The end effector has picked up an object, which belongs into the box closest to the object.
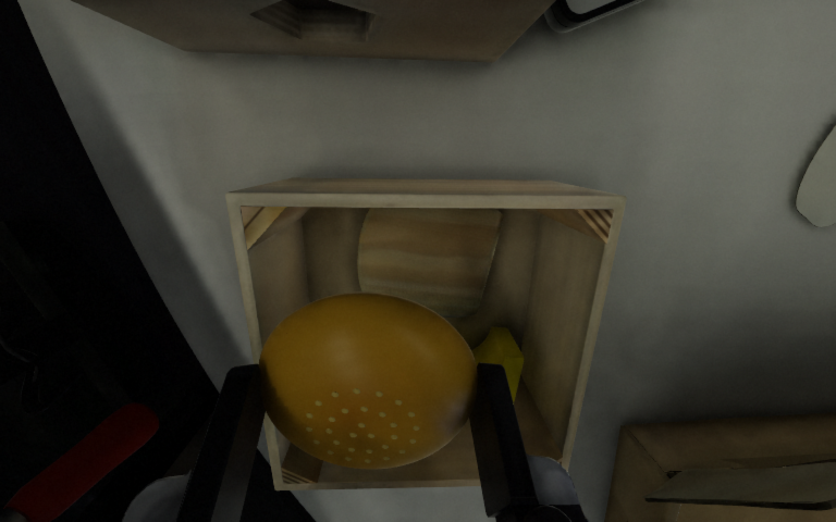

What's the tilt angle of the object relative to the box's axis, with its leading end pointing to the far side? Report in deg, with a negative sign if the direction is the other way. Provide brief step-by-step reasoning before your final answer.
If it were straight, the object would be seen about 38° from end-on
It's seen about 47° from end-on
Its rear end leans 47 - 38 = 9° to the far side, so its leading end points to the near side
=> -9
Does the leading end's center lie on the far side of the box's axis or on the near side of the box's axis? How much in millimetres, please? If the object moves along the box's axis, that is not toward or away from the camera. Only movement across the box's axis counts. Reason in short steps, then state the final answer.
Leading end at (371, 374), box at (425, 365)
Gap along the axis ≈ 12.4 mm
Pushed straight in, it lands at (374, 353)
Its miss has a component of 11.0 px to the near side
Scale that way ≈ 2.22 px/mm
Offset = 11.0 / 2.22 = 5.0 mm
=> near side, 5.0 mm
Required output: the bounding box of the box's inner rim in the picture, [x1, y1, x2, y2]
[238, 205, 613, 484]
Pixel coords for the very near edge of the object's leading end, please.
(369, 289)
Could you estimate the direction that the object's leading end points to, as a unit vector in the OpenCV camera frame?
[0.00, -0.47, 0.88]
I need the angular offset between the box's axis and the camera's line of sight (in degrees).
36°
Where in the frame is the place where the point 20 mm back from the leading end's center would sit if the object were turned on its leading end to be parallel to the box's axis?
(364, 419)
